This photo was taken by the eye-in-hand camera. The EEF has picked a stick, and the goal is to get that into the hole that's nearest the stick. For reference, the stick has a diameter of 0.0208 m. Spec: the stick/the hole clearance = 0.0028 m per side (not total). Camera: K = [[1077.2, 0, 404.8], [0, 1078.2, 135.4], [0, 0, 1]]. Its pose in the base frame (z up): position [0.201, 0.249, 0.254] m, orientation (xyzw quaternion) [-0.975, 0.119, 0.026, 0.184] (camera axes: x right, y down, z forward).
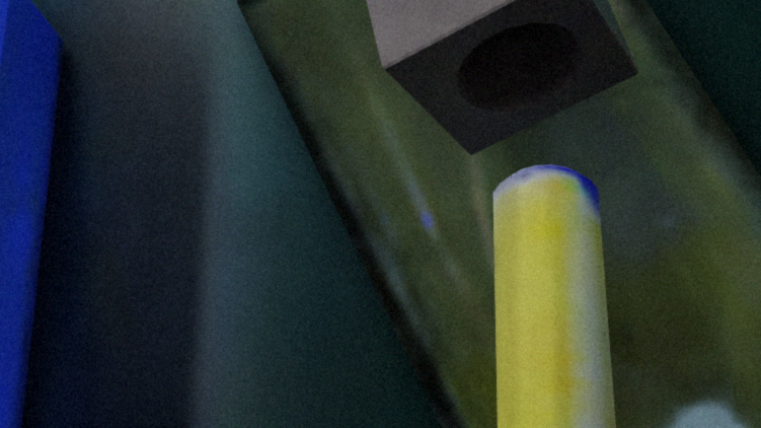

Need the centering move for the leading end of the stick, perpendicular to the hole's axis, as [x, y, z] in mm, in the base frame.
[0.8, 3.7, 13.7]

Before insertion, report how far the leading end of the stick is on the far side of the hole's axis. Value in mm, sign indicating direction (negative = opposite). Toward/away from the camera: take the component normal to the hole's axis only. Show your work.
Leading end at (544,182), hole at (521,69)
Gap along the axis ≈ 18.5 mm
Pushed straight in, it lands at (521,112)
Its miss has a component of 40.7 px away from the camera
Scale that way ≈ 2.91 px/mm
Offset = 40.7 / 2.91 = 14.0 mm
Answer: 14.0

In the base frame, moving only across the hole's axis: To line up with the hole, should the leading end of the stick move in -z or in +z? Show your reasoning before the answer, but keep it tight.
Move right ≈ 2.7 mm, along [0.99, 0.04, 0.13]
Move away from the camera ≈ -14.0 mm, along [0.13, -0.26, -0.96]
z: 2.7 × 0.13 + -14.0 × -0.96 = 13.8 mm
Answer: +z

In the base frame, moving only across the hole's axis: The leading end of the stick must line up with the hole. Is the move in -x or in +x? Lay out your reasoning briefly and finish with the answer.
Move right ≈ 2.7 mm, along [0.99, 0.04, 0.13]
Move away from the camera ≈ -14.0 mm, along [0.13, -0.26, -0.96]
x: 2.7 × 0.99 + -14.0 × 0.13 = 0.9 mm
Answer: +x

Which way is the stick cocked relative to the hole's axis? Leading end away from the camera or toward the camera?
toward

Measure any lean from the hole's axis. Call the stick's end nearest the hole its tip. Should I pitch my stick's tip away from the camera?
Yes.

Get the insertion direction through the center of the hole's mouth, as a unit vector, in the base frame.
[0.00, 0.97, -0.26]

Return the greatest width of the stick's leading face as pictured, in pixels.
89

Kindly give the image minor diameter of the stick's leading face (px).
41

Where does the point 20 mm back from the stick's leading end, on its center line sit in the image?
(549,273)

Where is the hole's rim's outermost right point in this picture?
(585,47)

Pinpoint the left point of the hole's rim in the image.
(457,90)

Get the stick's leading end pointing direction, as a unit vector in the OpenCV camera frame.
[0.02, -0.86, 0.51]

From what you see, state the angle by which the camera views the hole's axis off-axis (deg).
52

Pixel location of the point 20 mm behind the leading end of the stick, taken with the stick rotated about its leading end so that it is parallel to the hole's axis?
(572,266)
